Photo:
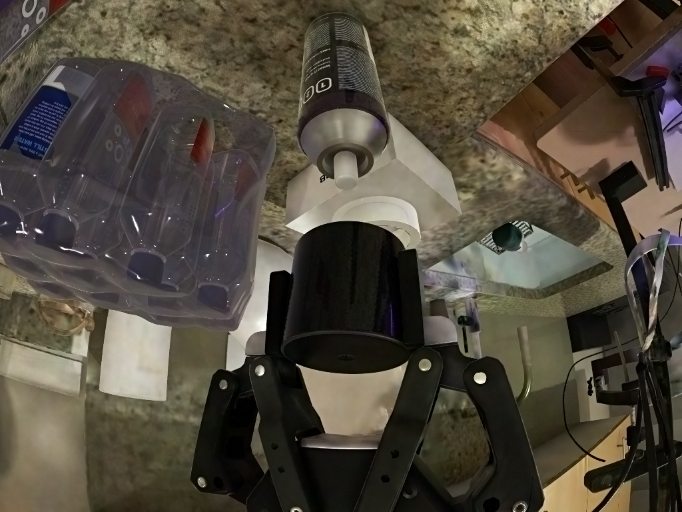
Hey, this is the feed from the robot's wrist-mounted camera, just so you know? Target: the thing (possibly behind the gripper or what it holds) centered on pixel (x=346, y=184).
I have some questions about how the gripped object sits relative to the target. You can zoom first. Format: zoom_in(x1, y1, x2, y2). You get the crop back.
zoom_in(220, 110, 440, 330)
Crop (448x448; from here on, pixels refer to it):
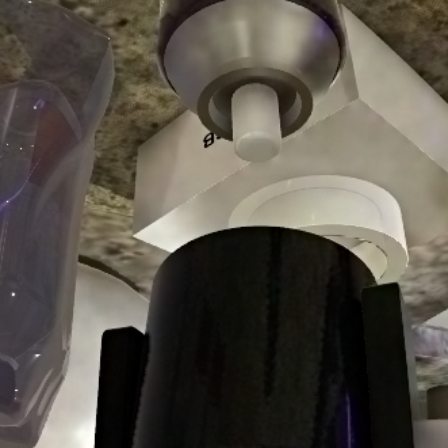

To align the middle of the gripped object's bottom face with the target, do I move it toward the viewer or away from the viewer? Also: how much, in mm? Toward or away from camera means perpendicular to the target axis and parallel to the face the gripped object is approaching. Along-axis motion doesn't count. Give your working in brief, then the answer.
Leading end at (265, 302), target at (257, 150)
Gap along the axis ≈ 37.1 mm
Pushed straight on, it lands at (258, 170)
Its miss has a component of 19.5 px away from the viewer
Scale that way ≈ 2.38 px/mm
Offset = 19.5 / 2.38 = 8.2 mm
Final answer: Toward, 8.2 mm

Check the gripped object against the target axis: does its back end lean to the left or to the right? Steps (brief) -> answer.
Leading end at (265, 302)
30 mm back along its center line: (260, 422)
If it were straight, that would be at (271, 432)
The difference has a component of 10.6 px to the left
At about 4.81 px/mm, that's 10.6 / 4.81 = 2.2 mm
Its back end leans asin(2.2 / 30) = 4° that way, so its leading end points to the right
Final answer: Left

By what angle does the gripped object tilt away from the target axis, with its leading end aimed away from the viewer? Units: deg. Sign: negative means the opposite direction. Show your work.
If it were straight, the gripped object would be seen about 66° from end-on
It's seen about 54° from end-on
Its back end leans 66 - 54 = 12° toward the viewer, so its leading end points away from the viewer
Final answer: +12

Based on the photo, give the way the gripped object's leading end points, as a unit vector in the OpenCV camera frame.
[0.05, -0.80, 0.59]

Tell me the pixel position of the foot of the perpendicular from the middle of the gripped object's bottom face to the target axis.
(264, 287)
